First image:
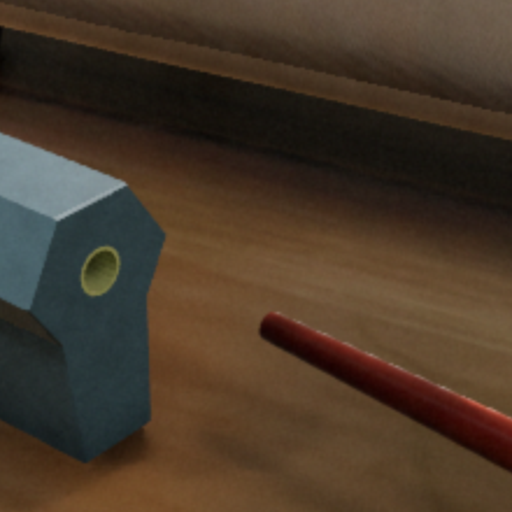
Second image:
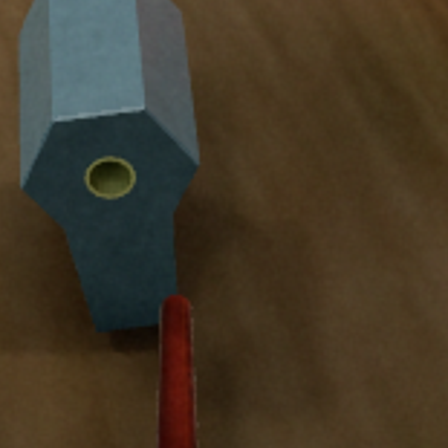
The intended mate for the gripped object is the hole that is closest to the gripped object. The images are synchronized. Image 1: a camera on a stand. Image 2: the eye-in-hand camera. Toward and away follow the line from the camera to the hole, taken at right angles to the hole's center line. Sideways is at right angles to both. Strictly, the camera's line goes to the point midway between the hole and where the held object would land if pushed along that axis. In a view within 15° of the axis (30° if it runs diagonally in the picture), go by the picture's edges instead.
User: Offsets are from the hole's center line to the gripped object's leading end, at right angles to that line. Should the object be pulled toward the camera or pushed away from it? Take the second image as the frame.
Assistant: pulled
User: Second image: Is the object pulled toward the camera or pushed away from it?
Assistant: pushed
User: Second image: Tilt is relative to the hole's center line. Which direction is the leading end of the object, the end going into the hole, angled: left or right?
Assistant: right
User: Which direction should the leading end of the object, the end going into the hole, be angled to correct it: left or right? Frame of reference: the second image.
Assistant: left
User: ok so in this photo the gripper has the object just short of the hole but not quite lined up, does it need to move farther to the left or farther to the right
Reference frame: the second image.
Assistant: farther to the left
